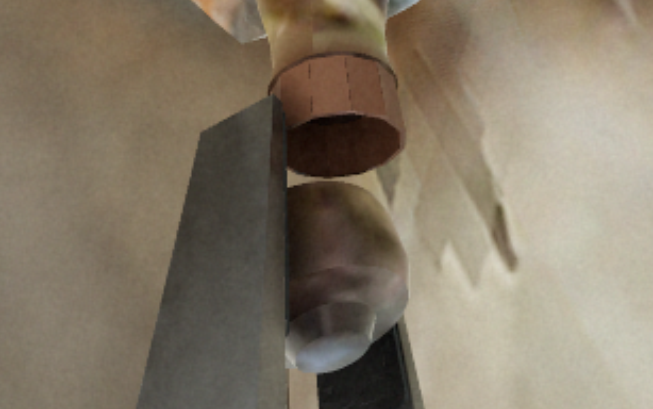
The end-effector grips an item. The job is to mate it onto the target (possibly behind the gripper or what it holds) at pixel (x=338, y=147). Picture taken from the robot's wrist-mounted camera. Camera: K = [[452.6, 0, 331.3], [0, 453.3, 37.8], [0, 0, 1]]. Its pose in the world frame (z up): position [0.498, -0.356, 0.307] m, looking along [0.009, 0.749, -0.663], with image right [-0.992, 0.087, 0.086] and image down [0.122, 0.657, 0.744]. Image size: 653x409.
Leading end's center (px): (307, 238)
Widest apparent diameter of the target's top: 136 px
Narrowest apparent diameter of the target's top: 66 px
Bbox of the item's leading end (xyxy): [223, 179, 386, 289]
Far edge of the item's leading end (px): (316, 284)
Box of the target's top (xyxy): [270, 110, 406, 178]
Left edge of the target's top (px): (270, 153)
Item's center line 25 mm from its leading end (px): (331, 346)
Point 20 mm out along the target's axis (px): (346, 223)
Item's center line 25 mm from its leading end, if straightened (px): (313, 361)
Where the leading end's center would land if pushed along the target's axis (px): (304, 162)
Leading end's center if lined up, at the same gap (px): (347, 225)

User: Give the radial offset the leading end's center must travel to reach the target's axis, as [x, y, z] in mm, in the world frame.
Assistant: [-10.2, -6.0, 0.0]

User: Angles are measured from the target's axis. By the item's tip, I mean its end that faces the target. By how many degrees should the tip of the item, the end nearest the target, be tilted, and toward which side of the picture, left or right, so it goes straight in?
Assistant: 9° to the right

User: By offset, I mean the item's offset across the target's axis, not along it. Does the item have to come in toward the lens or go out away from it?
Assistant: in

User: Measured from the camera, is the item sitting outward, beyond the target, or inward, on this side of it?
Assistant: Outward

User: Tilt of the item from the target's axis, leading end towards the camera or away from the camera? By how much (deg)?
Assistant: Away, 16°

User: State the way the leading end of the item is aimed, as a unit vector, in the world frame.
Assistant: [0.18, 0.27, -0.95]
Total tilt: 19°
